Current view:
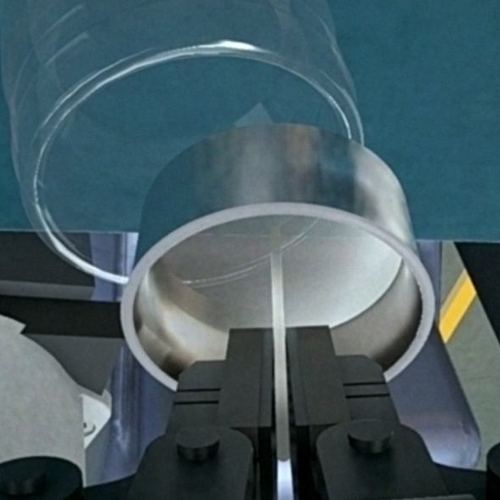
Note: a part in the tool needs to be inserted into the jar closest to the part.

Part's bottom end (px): [275, 227]
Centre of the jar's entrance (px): [199, 180]
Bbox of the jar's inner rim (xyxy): [44, 57, 347, 280]
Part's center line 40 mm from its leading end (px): [282, 415]
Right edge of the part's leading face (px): [407, 209]
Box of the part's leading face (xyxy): [140, 122, 407, 315]
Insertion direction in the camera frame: [-0.22, -0.69, 0.69]
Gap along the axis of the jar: 8.3 mm
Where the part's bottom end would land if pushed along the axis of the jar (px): [265, 194]
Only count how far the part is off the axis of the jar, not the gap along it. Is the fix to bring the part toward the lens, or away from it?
Toward the lens, 8.0 mm.
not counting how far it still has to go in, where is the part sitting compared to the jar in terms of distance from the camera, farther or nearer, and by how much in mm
farther, 8.0 mm
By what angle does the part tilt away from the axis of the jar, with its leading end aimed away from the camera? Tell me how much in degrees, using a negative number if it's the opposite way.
6
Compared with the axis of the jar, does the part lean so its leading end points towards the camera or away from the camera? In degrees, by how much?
Away, 6 degrees
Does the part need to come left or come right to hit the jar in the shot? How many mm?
Left, 11.0 mm
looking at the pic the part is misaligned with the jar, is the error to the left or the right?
to the right
